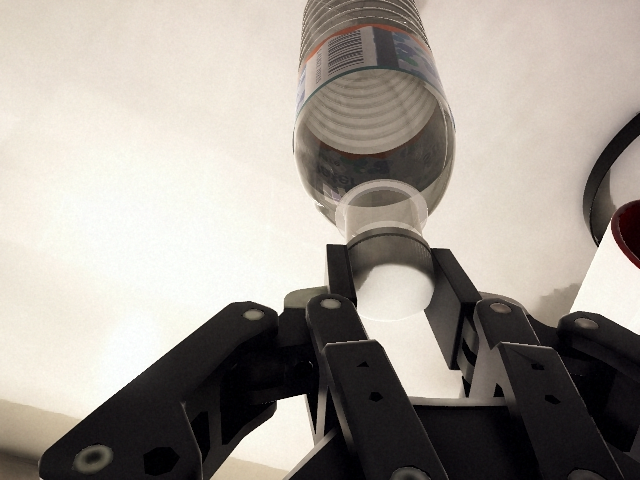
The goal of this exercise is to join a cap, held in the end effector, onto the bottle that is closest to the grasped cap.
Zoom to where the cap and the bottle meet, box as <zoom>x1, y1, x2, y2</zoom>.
<zoom>290, 110, 480, 300</zoom>
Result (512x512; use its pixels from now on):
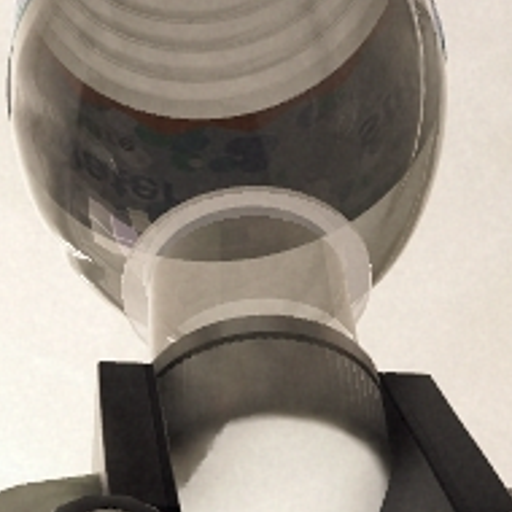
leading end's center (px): (257, 404)
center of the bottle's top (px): (246, 293)
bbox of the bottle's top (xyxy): [121, 194, 371, 381]
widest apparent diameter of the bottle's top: 250 px
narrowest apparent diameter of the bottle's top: 184 px
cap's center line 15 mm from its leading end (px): (267, 498)
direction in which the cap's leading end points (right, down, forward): [0.02, -0.69, 0.72]
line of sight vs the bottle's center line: 42°
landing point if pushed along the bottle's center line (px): (248, 321)
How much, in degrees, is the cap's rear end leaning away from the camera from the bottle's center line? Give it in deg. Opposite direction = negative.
0
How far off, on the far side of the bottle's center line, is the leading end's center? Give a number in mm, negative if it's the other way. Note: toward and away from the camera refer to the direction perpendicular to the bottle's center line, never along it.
+4.9
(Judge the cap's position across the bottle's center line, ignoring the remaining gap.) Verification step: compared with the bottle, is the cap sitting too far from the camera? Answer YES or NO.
YES
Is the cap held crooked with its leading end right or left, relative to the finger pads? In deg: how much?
right, 2°
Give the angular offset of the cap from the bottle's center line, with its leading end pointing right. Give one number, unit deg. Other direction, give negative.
0
